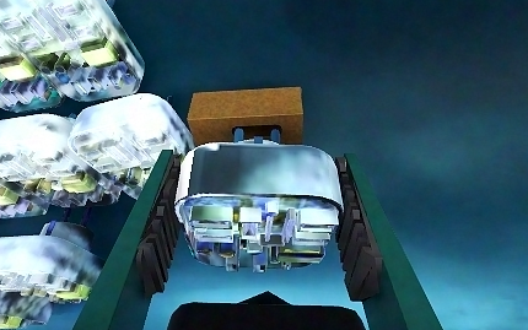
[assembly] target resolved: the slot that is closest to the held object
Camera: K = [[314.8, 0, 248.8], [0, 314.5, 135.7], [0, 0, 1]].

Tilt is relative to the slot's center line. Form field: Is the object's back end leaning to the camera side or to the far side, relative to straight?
The back end leans 6.7° to the far side.

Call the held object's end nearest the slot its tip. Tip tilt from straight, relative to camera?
6.7° toward the camera.
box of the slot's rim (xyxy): [231, 124, 282, 137]
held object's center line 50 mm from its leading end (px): (256, 219)
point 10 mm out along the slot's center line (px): (256, 144)

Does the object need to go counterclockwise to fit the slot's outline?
Yes

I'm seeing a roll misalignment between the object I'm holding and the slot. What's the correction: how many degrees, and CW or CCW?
7.0° CCW
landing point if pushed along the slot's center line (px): (257, 128)

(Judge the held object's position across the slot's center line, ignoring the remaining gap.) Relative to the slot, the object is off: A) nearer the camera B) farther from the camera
A

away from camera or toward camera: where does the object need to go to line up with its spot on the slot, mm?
away from camera, 2.2 mm
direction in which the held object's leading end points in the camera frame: [0.02, -0.79, 0.61]
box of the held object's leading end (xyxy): [235, 126, 279, 132]
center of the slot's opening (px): (256, 131)
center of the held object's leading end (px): (257, 129)
